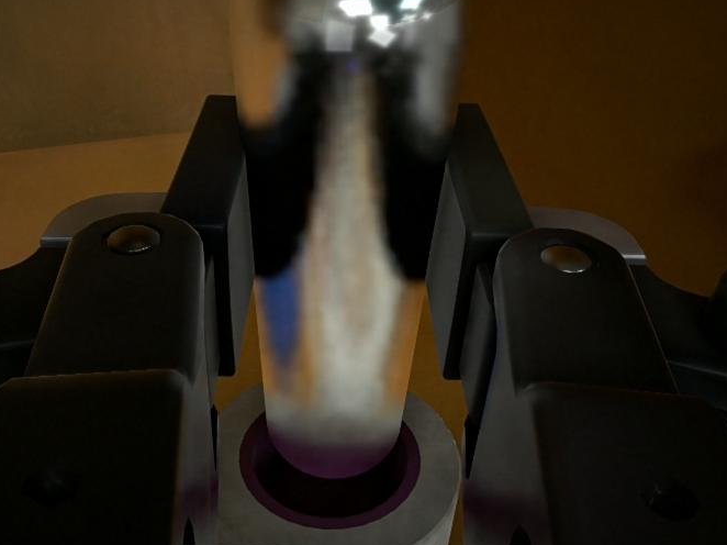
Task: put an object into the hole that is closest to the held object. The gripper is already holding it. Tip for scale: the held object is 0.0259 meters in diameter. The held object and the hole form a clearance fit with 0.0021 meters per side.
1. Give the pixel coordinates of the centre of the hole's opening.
(330, 453)

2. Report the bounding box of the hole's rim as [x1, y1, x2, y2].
[252, 399, 408, 517]

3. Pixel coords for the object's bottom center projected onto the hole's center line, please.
(330, 438)

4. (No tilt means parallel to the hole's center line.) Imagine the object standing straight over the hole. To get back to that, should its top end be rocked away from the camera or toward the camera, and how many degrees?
Away from the camera, 13.8 degrees.

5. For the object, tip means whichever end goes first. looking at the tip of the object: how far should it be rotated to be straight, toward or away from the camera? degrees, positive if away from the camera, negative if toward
-13.8°

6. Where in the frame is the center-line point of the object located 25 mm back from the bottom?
(337, 344)

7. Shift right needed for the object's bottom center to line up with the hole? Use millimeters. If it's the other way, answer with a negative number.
-0.4

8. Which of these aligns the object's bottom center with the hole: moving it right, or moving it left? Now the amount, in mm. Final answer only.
0.4 mm left

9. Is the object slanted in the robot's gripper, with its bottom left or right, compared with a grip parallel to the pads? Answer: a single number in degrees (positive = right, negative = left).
0.6

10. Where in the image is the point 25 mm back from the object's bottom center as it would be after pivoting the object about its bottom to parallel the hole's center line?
(338, 319)

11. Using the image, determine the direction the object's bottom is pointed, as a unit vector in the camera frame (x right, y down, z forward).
[-0.03, 0.64, 0.76]

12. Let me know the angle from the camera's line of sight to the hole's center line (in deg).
42.3

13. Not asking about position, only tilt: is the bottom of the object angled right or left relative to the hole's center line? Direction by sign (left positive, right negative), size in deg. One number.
-0.1

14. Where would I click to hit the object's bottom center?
(333, 421)

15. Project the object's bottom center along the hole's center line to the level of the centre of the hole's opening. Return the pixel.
(333, 436)

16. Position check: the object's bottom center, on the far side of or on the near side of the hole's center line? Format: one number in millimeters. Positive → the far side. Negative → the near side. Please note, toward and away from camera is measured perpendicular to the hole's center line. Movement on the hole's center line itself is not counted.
4.6

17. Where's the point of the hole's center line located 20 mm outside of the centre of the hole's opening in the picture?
(333, 376)

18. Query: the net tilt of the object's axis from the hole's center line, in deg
13.8
